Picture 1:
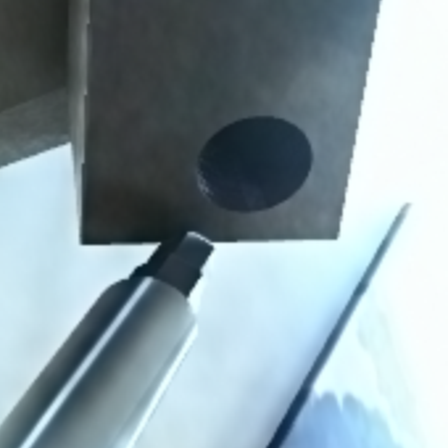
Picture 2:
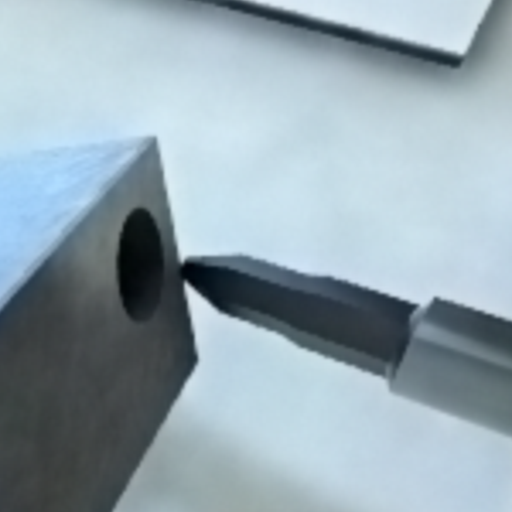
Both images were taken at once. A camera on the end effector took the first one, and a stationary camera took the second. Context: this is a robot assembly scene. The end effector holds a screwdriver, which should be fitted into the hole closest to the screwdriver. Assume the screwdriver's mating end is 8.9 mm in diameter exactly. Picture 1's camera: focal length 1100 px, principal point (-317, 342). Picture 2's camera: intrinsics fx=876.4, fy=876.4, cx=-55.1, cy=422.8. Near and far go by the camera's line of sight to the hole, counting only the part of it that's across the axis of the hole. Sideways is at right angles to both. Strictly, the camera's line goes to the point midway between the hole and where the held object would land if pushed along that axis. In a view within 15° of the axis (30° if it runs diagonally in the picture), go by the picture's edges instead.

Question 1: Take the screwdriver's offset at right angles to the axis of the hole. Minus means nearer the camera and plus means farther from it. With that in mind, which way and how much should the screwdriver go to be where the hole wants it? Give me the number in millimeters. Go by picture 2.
-9.4 mm
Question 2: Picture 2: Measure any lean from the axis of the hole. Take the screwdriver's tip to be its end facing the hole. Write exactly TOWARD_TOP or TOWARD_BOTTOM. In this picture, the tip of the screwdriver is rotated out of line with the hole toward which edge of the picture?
TOWARD_TOP
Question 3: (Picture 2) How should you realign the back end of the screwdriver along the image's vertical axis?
Tilt it up
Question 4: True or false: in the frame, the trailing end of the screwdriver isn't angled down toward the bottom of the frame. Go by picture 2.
False
